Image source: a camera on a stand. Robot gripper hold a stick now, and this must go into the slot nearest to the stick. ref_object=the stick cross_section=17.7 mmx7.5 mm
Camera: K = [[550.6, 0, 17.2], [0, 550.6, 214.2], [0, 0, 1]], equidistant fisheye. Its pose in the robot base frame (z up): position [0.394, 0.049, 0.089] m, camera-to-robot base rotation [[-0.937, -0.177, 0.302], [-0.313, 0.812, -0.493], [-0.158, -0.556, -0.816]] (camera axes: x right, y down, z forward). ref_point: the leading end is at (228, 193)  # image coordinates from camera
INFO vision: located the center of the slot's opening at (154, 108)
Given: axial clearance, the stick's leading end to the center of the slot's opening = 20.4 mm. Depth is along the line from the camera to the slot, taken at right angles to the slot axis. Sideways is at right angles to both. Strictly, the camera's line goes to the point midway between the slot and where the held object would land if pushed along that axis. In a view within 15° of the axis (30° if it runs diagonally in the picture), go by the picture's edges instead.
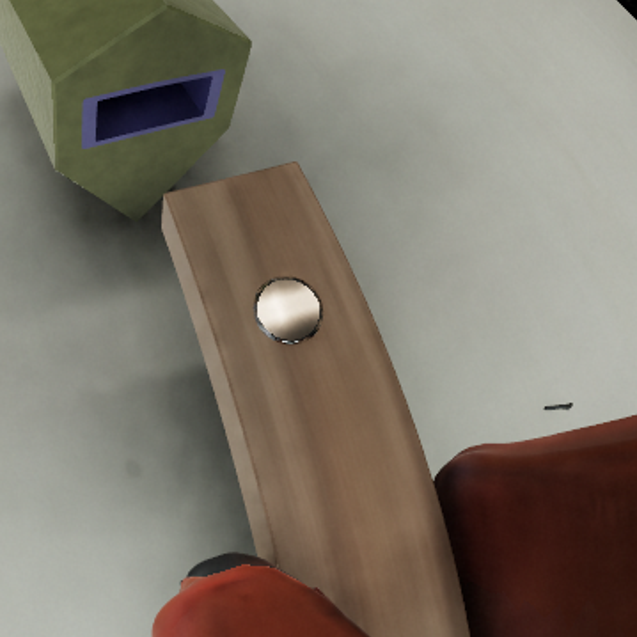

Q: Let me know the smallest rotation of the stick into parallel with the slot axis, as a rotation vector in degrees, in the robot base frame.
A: [0, 0, 7]
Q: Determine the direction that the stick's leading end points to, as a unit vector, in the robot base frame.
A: [0.45, -0.89, 0.00]
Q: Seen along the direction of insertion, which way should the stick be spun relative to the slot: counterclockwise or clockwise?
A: It should be spun clockwise.
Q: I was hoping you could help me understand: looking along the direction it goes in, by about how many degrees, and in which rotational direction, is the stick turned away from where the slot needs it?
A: 6° counterclockwise
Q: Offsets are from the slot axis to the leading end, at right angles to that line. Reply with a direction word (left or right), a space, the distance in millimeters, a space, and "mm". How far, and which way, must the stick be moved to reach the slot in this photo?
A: left 2 mm
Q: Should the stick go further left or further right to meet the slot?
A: left
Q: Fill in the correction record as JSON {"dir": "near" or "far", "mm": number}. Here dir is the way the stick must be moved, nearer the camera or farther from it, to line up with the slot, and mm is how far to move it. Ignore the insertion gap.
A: {"dir": "far", "mm": 4}
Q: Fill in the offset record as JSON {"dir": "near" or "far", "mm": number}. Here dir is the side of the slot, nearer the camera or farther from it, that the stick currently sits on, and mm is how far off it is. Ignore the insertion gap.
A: {"dir": "near", "mm": 4}
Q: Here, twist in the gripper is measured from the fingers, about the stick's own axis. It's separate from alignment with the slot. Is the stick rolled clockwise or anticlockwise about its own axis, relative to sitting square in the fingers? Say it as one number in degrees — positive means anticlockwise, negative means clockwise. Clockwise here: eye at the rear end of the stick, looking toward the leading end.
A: +1
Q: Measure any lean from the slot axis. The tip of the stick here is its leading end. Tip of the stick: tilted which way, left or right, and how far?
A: 6° to the right
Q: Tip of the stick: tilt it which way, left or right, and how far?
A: 6° to the left
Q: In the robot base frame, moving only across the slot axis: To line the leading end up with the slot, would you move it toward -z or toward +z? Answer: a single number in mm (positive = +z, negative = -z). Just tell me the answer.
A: -4
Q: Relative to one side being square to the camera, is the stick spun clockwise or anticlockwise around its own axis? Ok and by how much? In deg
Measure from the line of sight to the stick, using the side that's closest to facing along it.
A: 21° clockwise
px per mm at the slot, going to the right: 6.6
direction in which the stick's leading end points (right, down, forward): [-0.15, -0.80, 0.58]
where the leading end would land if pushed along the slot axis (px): (159, 86)
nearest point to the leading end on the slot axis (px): (219, 214)
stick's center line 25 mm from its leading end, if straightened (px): (329, 374)
